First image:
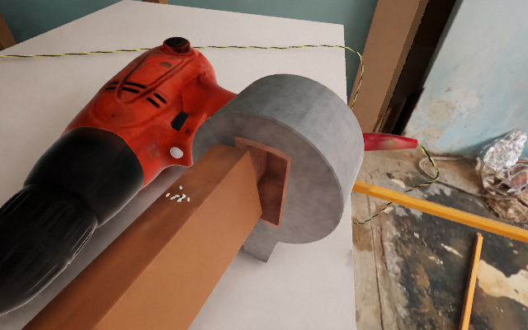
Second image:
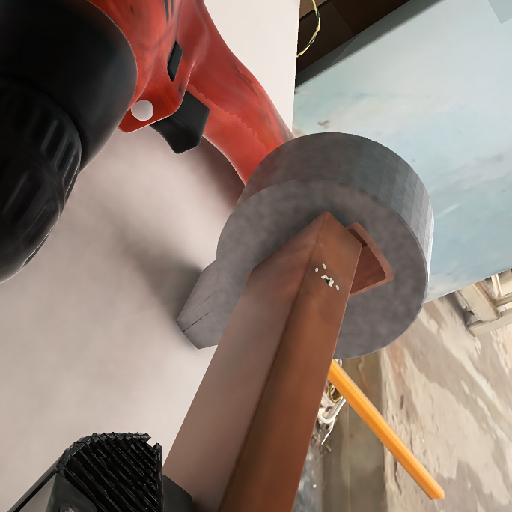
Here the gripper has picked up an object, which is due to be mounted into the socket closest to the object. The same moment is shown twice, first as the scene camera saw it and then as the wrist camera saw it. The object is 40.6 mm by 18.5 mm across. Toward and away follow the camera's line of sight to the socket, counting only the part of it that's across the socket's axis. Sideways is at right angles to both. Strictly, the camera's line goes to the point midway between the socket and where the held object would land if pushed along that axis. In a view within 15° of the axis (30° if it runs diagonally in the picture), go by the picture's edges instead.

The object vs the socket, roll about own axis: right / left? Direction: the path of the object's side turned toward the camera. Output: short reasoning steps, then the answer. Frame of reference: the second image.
Across its leading end, its midline runs from (287, 241) to (323, 275)
Matched to the socket, that would run from (291, 238) to (319, 277)
So it's rolled about 12° left
Answer: Left

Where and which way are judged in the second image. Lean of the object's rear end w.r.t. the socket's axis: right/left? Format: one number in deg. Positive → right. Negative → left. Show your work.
Leading end at (305, 258)
50 mm back along its center line: (273, 344)
If it were straight, that would be at (276, 343)
The difference has a component of 1.9 px left
At about 3.25 px/mm, that's 1.9 / 3.25 = 0.6 mm
Its rear end leans asin(0.6 / 50) = 1° that way, so its leading end points right
Answer: -1

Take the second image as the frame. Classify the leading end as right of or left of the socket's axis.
Left

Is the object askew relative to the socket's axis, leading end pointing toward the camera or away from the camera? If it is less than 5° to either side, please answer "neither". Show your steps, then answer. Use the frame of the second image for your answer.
If it were straight, the object would be seen about 34° from end-on
It's seen about 34° from end-on
Its rear end leans 34 - 34 = 0°
Answer: neither

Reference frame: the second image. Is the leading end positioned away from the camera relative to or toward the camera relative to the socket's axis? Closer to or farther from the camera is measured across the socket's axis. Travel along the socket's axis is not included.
Toward
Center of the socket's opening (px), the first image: (259, 187)
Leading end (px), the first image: (239, 181)
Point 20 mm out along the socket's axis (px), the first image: (237, 217)
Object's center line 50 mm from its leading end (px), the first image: (168, 269)
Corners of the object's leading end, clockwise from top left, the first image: (213, 143), (249, 149), (262, 214), (231, 205)
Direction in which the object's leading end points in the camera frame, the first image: [0.45, -0.59, 0.67]
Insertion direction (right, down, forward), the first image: [0.45, -0.58, 0.68]
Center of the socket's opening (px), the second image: (318, 276)
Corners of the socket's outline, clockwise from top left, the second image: (251, 276), (355, 226), (389, 277), (285, 322)
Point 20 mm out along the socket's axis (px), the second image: (308, 308)
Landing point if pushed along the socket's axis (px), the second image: (306, 255)
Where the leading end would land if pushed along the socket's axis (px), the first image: (241, 178)

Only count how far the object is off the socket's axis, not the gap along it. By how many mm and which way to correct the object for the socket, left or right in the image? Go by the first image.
9.2 mm right
